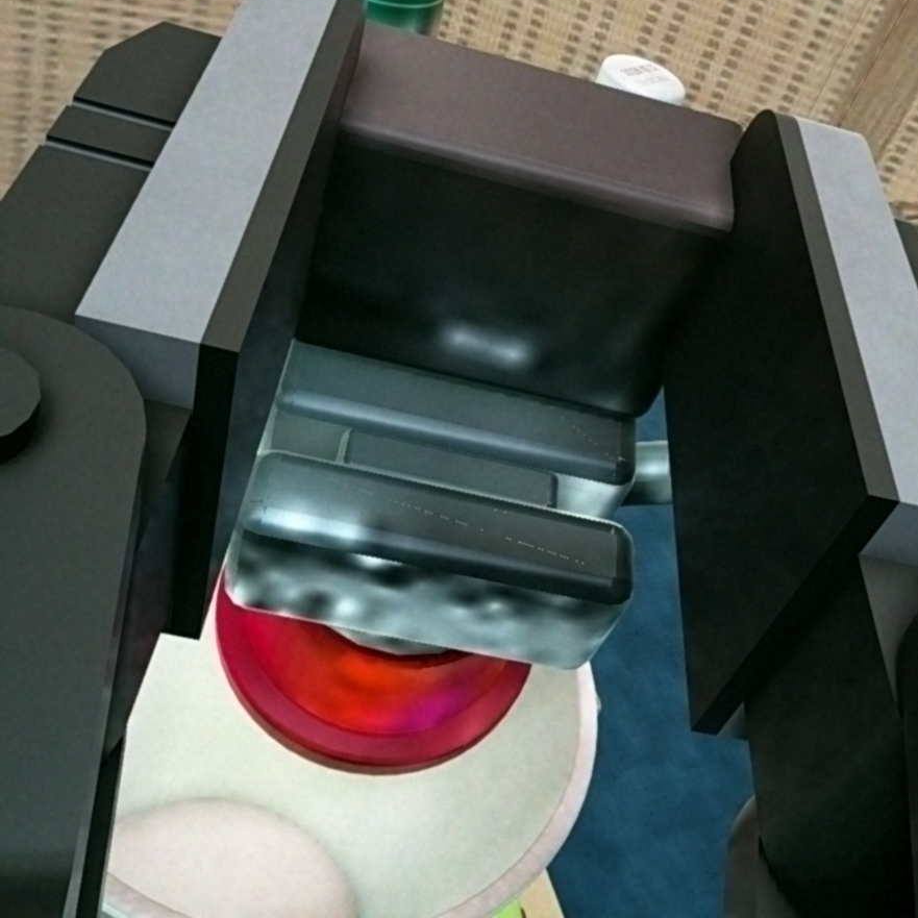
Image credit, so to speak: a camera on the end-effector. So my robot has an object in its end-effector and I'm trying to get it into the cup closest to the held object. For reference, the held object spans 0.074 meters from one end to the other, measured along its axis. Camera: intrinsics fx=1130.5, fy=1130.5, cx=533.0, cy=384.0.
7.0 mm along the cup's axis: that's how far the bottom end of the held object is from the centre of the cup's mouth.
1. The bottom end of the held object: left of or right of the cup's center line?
right
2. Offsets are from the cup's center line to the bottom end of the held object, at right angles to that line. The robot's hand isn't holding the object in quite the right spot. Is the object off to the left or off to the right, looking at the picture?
It's off to the right.
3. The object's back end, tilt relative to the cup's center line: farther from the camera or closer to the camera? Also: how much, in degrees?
12° closer
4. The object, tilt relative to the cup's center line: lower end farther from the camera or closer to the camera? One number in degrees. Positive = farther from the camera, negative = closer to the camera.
12
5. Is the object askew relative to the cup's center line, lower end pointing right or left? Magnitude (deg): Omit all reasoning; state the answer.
1° right
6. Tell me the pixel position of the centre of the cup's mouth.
(313, 650)
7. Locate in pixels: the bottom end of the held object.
(376, 625)
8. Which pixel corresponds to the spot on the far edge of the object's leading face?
(416, 502)
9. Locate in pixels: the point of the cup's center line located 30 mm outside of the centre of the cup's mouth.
(370, 479)
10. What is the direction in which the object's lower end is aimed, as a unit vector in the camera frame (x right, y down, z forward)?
[-0.26, 0.61, 0.75]
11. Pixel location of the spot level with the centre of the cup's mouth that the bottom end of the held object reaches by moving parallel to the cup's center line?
(362, 661)
